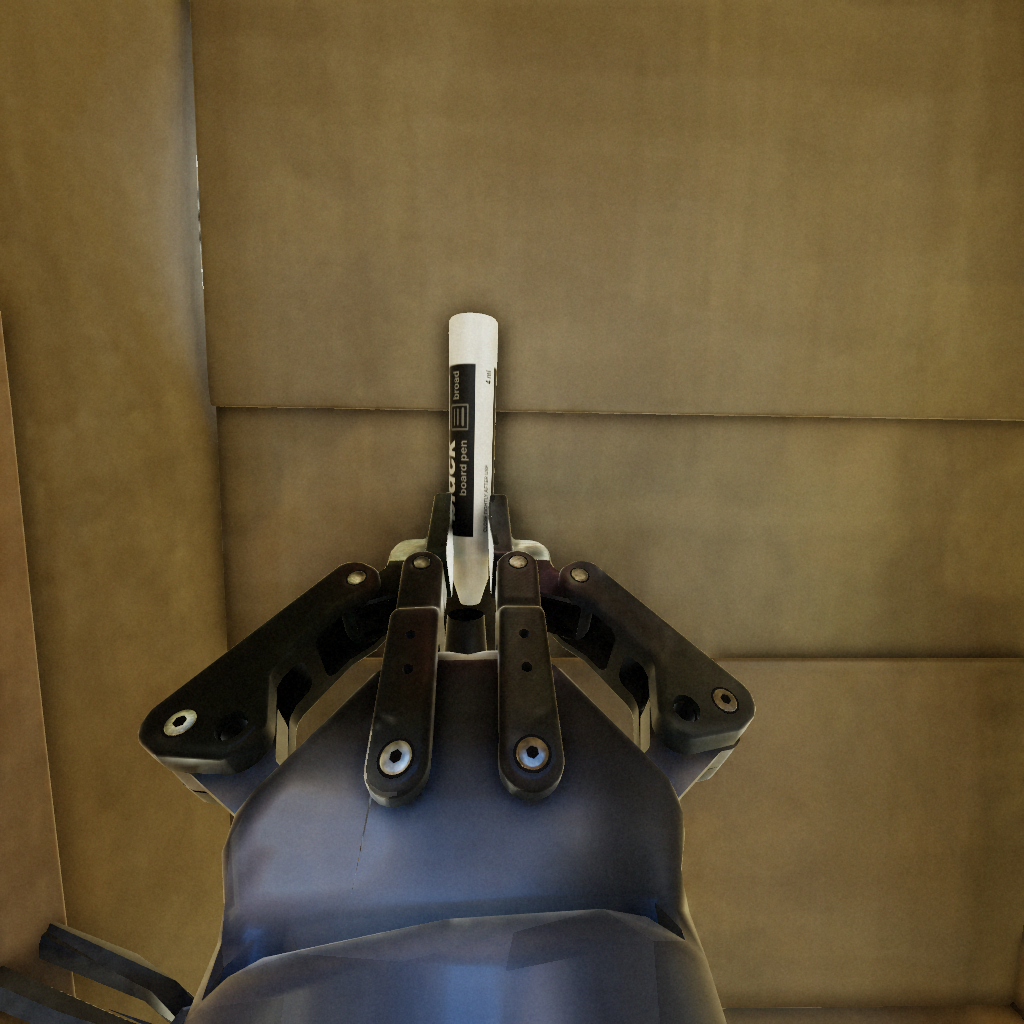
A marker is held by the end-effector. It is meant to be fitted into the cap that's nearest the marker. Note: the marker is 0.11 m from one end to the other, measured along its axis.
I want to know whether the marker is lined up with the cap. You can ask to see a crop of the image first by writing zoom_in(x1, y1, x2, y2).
zoom_in(430, 470, 590, 630)
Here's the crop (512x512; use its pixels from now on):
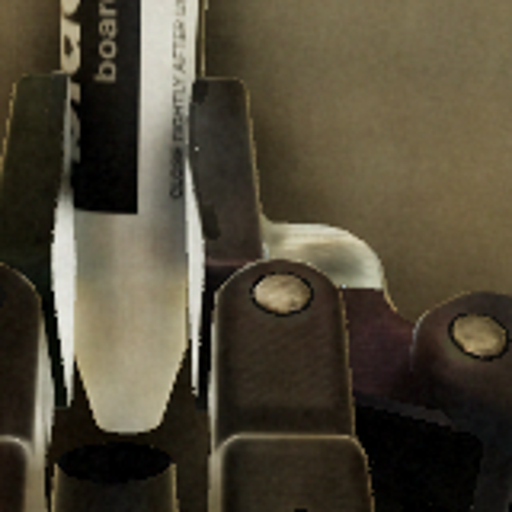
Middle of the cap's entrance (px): (114, 464)

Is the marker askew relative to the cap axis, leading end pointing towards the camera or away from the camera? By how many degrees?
0.9° away
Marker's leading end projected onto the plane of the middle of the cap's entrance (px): (128, 457)
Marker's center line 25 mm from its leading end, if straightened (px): (129, 229)

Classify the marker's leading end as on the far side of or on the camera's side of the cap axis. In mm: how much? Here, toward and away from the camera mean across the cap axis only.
2.3 mm to the far side
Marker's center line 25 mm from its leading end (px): (130, 230)

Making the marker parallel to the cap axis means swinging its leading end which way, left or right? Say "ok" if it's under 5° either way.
ok
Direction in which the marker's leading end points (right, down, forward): [-0.02, 0.99, 0.12]
